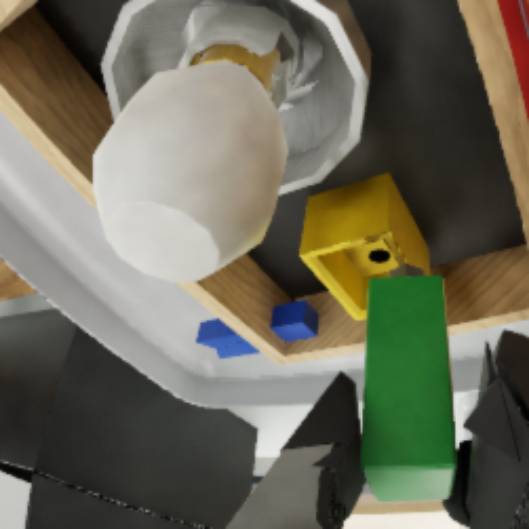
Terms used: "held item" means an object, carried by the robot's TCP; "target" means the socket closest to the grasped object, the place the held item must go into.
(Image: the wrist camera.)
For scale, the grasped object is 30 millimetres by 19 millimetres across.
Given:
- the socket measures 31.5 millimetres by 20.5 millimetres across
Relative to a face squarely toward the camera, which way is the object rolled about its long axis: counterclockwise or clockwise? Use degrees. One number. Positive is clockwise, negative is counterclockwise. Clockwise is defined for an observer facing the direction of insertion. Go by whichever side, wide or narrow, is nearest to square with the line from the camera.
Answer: -2

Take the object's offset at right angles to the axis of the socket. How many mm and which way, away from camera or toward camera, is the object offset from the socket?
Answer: 4 mm toward the camera.

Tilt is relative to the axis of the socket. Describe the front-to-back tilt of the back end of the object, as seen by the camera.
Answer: Leaning toward the camera

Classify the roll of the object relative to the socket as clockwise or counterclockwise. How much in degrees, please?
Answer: Clockwise, 17°

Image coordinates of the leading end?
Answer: (407, 288)

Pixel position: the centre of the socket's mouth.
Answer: (370, 282)

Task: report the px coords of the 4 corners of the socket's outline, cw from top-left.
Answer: (310, 258), (384, 239), (423, 303), (359, 316)

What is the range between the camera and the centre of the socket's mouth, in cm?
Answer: 13.8 cm

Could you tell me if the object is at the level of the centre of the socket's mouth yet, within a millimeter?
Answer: No

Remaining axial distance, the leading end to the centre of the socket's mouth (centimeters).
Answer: 0.5 cm

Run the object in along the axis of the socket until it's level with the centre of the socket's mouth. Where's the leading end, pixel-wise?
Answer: (406, 273)
